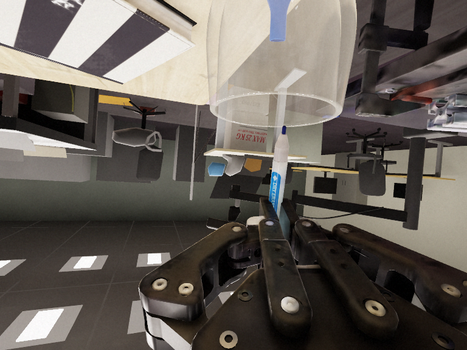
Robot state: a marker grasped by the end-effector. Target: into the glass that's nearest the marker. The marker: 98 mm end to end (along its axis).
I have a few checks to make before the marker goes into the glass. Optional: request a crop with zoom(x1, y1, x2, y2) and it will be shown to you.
zoom(170, 0, 460, 290)
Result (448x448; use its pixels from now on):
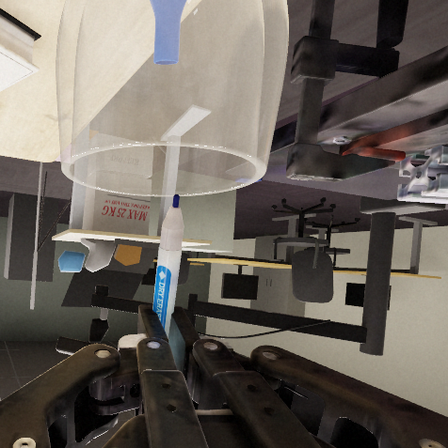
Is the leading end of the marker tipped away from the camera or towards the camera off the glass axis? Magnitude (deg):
Towards, 26 degrees
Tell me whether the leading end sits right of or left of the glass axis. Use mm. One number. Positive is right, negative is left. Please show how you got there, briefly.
Leading end at [176, 194], glass at [158, 177]
Gap along the axis ≈ 7.4 mm
Pushed straight in, it lands at [177, 175]
Its miss has a component of 19.1 px right
Scale that way ≈ 2.57 px/mm
Offset = 19.1 / 2.57 = 7.4 mm
Answer: 7.4
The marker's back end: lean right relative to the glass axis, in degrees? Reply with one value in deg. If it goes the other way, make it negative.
-3
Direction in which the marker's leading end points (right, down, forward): [0.01, -0.89, -0.45]
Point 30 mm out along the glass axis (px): [154, 251]
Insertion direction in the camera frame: [0.06, -1.00, -0.02]
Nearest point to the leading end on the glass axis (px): [157, 195]
